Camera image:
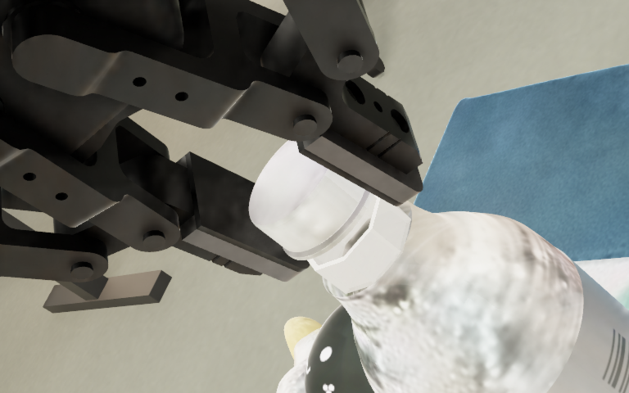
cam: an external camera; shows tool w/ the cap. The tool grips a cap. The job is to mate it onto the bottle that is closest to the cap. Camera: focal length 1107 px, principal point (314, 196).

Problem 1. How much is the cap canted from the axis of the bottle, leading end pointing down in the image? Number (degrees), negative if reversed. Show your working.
Leading end at (331, 205)
10 mm back along its center line: (302, 182)
If it were straight, that would be at (301, 182)
The difference has a component of 0.5 px up in the image
At about 4.21 px/mm, that's 0.5 / 4.21 = 0.1 mm
Its back end leans asin(0.1 / 10) = 1° that way, so its leading end points down in the image
Answer: 1

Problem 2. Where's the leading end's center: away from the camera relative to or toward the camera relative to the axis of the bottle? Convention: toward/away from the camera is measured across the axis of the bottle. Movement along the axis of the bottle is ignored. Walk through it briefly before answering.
Leading end at (331, 205), bottle at (341, 224)
Gap along the axis ≈ 3.7 mm
Pushed straight on, it lands at (341, 214)
Its miss has a component of 6.4 px away from the camera
Scale that way ≈ 2.0 px/mm
Offset = 6.4 / 2.0 = 3.2 mm
Answer: Away

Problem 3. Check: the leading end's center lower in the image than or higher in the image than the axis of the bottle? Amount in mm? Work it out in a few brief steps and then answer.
Leading end at (331, 205), bottle at (341, 224)
Gap along the axis ≈ 3.7 mm
Pushed straight on, it lands at (341, 214)
Its miss has a component of 8.8 px up in the image
Scale that way ≈ 4.14 px/mm
Offset = 8.8 / 4.14 = 2.1 mm
Answer: 2.1 mm higher
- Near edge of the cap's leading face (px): (356, 225)
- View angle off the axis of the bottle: 61°
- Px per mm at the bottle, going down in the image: 4.2
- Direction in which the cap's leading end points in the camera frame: [0.69, 0.56, 0.46]
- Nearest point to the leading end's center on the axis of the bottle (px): (330, 216)
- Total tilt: 1°
